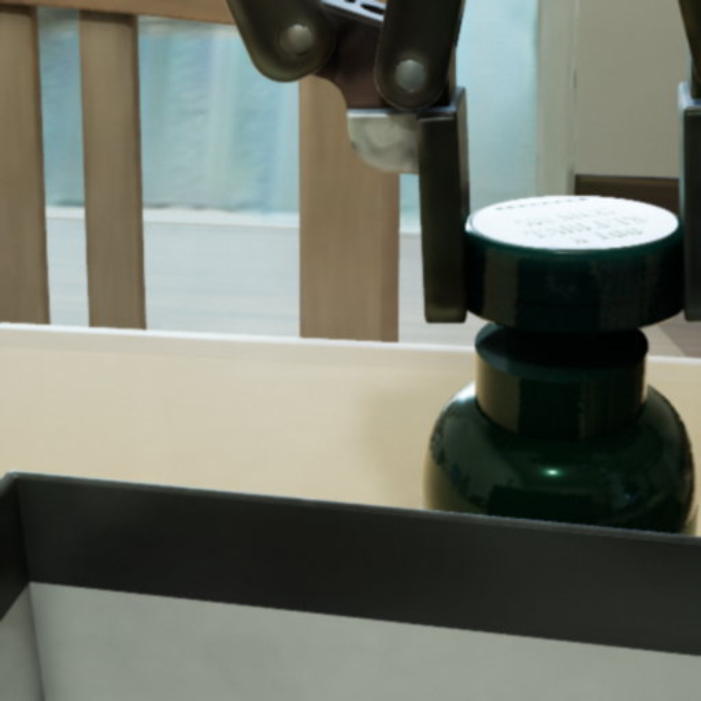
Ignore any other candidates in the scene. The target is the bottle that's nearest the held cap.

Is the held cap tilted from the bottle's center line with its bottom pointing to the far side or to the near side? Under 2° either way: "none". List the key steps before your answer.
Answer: If it were straight, the held cap would be seen about 65° from end-on
It's seen about 72° from end-on
Its rear end leans 72 - 65 = 7° to the far side, so its bottom points to the near side
=> near side
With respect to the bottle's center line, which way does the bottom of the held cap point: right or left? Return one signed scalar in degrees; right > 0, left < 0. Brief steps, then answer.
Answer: Bottom at (572, 300)
10 mm back along its center line: (573, 245)
If it were straight, that would be at (573, 247)
The difference has a component of 0.2 px left
At about 5.81 px/mm, that's 0.2 / 5.81 = 0.0 mm
Its rear end leans asin(0.0 / 10) = 0° that way
=> 0
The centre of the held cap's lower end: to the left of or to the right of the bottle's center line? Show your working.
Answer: Bottom at (572, 300), bottle at (561, 343)
Gap along the axis ≈ 7.3 mm
Pushed straight on, it lands at (571, 337)
Its miss has a component of 10.7 px right
Scale that way ≈ 5.7 px/mm
Offset = 10.7 / 5.7 = 1.9 mm
=> right
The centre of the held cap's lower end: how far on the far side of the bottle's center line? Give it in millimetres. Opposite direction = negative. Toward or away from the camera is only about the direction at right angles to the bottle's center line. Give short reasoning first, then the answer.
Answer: Bottom at (572, 300), bottle at (561, 343)
Gap along the axis ≈ 7.3 mm
Pushed straight on, it lands at (571, 337)
Its miss has a component of 6.0 px to the far side
Scale that way ≈ 2.5 px/mm
Offset = 6.0 / 2.5 = 2.4 mm
=> 2.4
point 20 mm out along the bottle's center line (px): (563, 238)
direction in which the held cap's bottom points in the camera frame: [0.02, 0.95, 0.33]
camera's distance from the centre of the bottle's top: 34.1 cm
